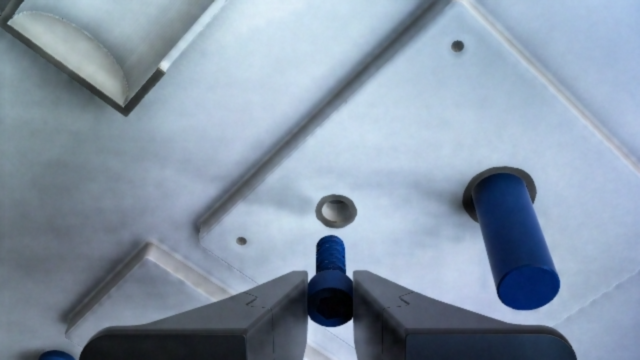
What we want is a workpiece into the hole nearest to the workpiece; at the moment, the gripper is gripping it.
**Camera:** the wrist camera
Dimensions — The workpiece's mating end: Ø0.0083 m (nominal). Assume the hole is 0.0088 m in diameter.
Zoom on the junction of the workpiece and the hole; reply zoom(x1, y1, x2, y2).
zoom(220, 150, 420, 350)
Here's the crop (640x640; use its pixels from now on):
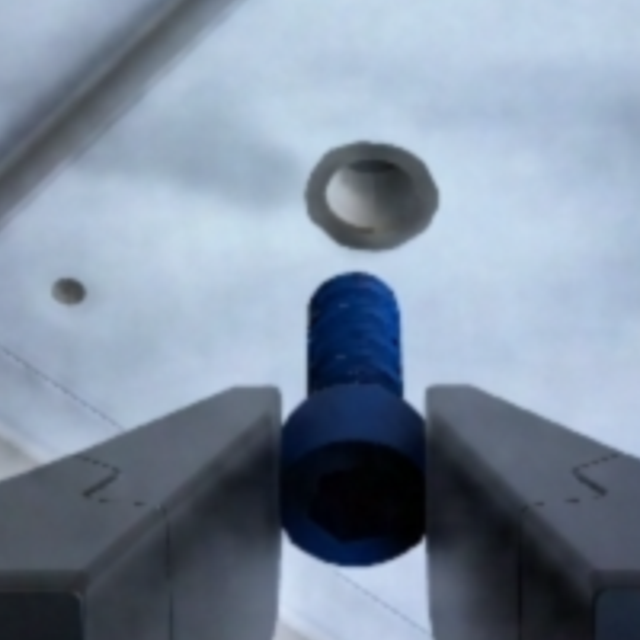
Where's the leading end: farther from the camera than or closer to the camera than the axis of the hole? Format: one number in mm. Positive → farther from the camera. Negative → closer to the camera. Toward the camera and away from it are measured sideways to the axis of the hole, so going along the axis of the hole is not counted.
0.4
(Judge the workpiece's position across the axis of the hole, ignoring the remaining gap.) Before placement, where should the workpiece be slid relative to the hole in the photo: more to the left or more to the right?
It should be slid more to the right.
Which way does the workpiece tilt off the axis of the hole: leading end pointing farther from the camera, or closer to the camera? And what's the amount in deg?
farther, 6.6°
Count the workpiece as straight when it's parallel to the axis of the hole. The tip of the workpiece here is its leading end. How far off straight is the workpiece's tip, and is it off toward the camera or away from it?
6.6°, away from the camera
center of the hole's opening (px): (371, 197)
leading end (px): (354, 311)
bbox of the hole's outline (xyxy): [325, 159, 418, 233]
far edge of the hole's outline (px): (371, 234)
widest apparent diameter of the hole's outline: 92 px
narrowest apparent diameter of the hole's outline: 74 px
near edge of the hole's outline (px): (371, 159)
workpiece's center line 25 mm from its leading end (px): (354, 479)
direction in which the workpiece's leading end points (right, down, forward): [0.01, -0.46, 0.89]
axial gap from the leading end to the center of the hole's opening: 16.6 mm
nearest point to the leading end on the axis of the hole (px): (372, 307)
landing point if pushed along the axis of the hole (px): (354, 200)
